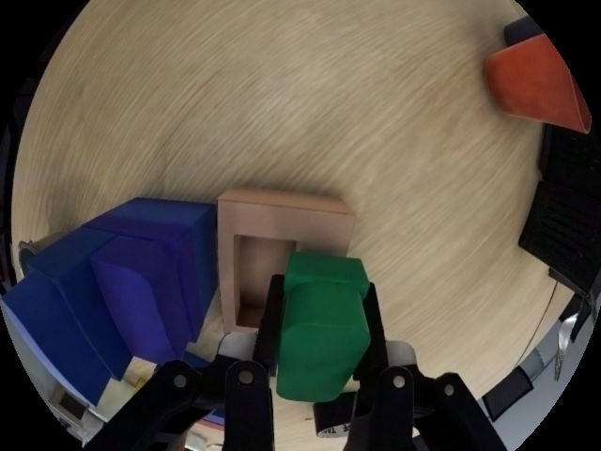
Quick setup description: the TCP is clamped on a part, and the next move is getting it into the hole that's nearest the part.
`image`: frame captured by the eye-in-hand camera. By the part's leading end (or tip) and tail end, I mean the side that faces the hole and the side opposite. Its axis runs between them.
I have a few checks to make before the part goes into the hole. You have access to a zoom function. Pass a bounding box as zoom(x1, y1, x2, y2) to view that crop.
zoom(170, 120, 480, 430)
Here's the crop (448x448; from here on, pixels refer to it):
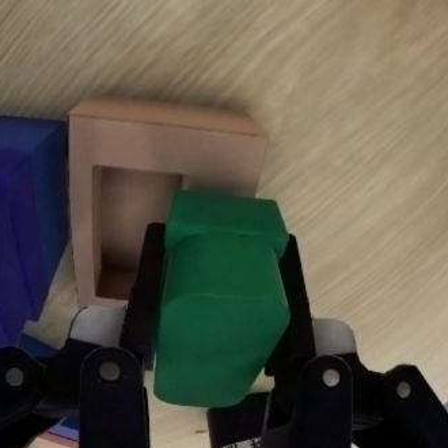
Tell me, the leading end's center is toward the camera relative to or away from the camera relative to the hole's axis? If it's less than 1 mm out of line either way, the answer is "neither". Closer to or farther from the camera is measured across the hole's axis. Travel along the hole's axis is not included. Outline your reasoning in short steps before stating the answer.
Leading end at [211, 271], hole at [135, 245]
Gap along the axis ≈ 13.7 mm
Pushed straight in, it lands at [206, 247]
Its miss has a component of 3.8 px away from the camera
Scale that way ≈ 2.03 px/mm
Offset = 3.8 / 2.03 = 1.9 mm
So: Away
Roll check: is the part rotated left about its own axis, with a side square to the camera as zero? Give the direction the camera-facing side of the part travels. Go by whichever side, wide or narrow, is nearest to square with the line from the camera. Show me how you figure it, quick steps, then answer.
Across its leading end, its midline runs from [165, 266] to [255, 274]
Square to the camera, that would run from [165, 271] to [256, 269]
So it's rolled about 9° right
So: No
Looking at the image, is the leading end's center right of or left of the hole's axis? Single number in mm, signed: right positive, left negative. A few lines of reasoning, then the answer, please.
Leading end at [211, 271], hole at [135, 245]
Gap along the axis ≈ 13.7 mm
Pushed straight in, it lands at [206, 247]
Its miss has a component of 71.4 px right
Scale that way ≈ 2.64 px/mm
Offset = 71.4 / 2.64 = 27.0 mm
So: 27.0
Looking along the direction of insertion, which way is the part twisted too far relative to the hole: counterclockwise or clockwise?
counterclockwise
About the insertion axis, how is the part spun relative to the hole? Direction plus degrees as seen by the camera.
CCW 2°
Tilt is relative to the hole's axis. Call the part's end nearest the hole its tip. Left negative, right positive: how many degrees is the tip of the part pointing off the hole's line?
7°
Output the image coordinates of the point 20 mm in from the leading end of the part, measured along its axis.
[211, 315]
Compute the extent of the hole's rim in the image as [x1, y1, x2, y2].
[91, 164, 190, 303]
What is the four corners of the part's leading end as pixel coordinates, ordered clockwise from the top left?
[173, 187], [277, 199], [236, 326], [160, 319]
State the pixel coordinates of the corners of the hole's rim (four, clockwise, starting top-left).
[91, 164], [190, 174], [169, 303], [95, 297]
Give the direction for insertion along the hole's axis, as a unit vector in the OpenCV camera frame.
[-0.07, -0.36, 0.93]
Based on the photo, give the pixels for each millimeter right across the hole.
2.6
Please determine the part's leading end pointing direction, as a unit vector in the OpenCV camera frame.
[0.05, -0.36, 0.93]
